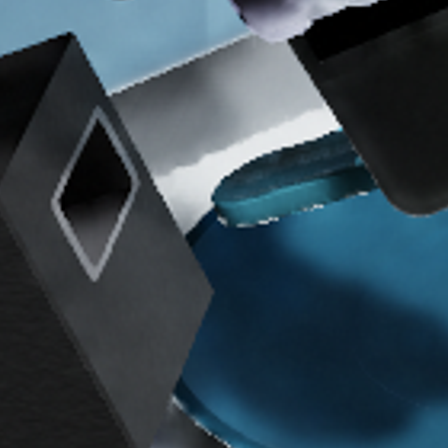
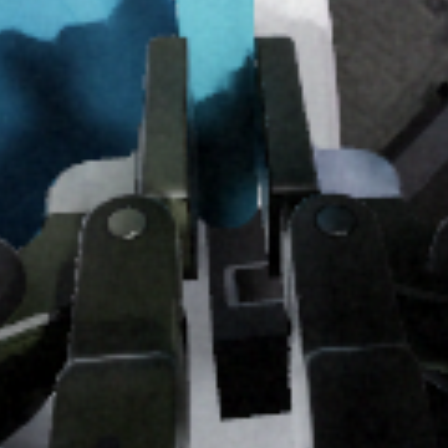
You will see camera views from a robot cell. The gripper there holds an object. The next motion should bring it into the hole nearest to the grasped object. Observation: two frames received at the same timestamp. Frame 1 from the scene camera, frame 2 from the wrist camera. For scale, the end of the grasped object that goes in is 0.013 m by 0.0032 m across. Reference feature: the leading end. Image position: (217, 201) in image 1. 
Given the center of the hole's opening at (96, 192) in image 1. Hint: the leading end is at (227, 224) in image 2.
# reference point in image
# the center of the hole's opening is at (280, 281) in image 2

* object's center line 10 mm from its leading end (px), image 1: (298, 177)
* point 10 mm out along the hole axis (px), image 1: (177, 165)
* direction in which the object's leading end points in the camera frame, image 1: [-0.87, 0.27, 0.40]
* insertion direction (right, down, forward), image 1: [-0.86, 0.30, 0.40]
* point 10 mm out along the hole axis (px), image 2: (279, 247)
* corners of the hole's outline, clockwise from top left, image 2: (232, 268), (322, 259), (329, 293), (235, 303)
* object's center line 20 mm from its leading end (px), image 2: (222, 148)
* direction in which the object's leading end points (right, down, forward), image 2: [-0.01, 0.81, 0.59]
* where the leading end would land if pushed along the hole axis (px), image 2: (228, 249)
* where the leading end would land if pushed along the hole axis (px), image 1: (156, 221)
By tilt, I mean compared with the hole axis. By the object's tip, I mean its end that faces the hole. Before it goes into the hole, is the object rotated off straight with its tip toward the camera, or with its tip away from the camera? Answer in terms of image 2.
It's rotated with its tip toward the camera.
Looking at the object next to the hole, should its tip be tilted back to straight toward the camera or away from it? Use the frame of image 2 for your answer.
Its tip should be tilted back away from the camera.
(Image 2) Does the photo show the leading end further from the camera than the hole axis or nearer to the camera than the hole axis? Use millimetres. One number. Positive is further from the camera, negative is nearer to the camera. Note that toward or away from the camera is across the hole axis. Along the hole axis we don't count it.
9.3
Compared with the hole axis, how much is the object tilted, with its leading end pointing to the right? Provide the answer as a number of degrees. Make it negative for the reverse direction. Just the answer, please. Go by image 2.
-0.7
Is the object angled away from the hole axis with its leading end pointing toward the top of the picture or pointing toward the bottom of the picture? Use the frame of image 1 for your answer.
up
